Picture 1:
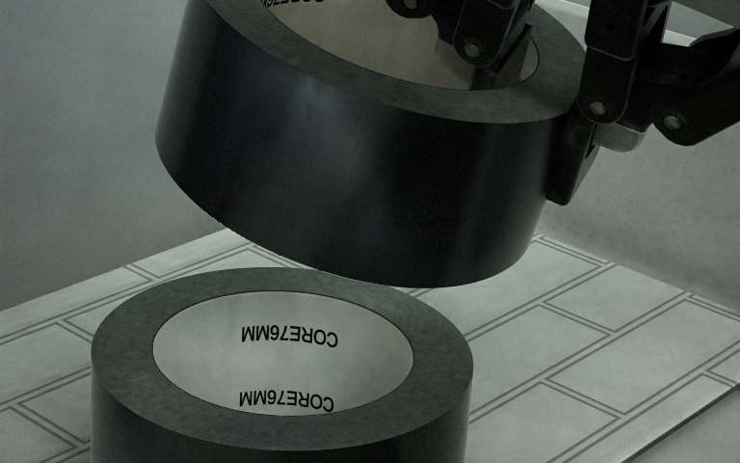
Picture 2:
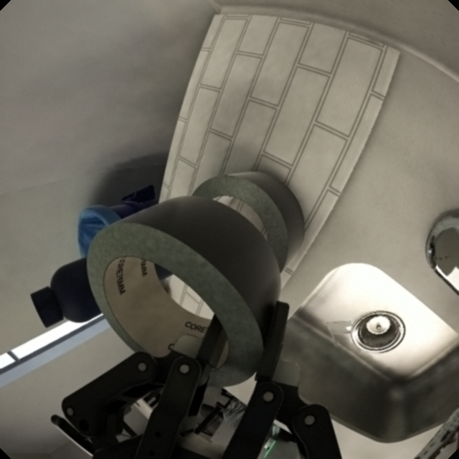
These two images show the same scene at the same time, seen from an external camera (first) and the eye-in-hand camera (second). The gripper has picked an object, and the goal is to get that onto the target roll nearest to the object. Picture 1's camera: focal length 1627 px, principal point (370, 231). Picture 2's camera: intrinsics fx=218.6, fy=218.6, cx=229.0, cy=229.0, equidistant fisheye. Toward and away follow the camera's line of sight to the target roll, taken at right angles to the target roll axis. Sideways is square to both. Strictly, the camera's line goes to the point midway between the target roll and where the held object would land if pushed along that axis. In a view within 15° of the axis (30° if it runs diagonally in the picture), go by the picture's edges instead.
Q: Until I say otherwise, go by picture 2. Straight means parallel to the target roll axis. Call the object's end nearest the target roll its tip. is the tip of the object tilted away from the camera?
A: yes

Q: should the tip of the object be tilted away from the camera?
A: no

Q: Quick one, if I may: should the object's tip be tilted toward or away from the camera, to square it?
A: Toward

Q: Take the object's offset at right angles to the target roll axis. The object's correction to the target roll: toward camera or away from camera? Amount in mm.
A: Away from camera, 11 mm.

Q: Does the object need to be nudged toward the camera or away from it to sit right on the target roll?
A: Away from it

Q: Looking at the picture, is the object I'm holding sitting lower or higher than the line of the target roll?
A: lower

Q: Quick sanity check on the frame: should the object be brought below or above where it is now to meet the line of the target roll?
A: Above

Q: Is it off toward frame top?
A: No

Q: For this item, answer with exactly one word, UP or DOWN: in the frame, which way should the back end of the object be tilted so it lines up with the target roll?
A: UP
